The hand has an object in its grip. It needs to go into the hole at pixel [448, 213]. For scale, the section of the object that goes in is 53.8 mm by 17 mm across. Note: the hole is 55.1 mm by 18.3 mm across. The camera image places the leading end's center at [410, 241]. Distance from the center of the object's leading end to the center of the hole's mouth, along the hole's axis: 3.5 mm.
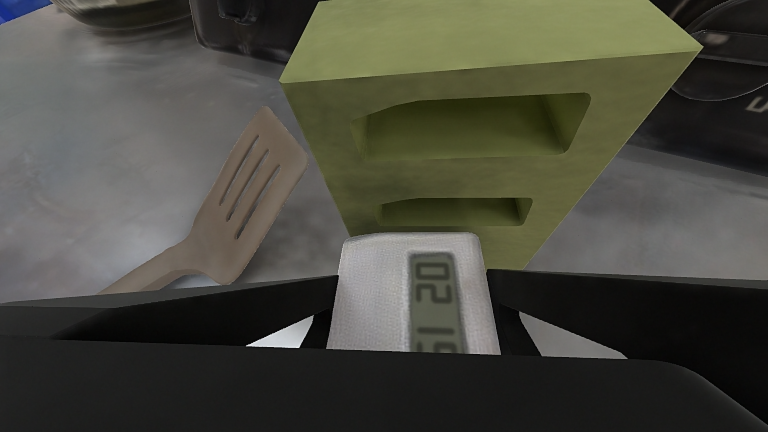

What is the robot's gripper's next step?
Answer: Tilt the object's rear end 4° away from the camera, pivoting on its leading end. Shift the object 14.7 mm right and 14.9 mm toward the camera. Then guide it straight in.
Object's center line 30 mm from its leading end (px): [410, 316]
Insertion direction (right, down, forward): [0.07, -0.84, 0.55]
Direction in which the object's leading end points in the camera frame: [0.06, -0.79, 0.61]
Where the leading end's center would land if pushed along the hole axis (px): [410, 234]
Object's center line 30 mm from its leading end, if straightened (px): [408, 318]
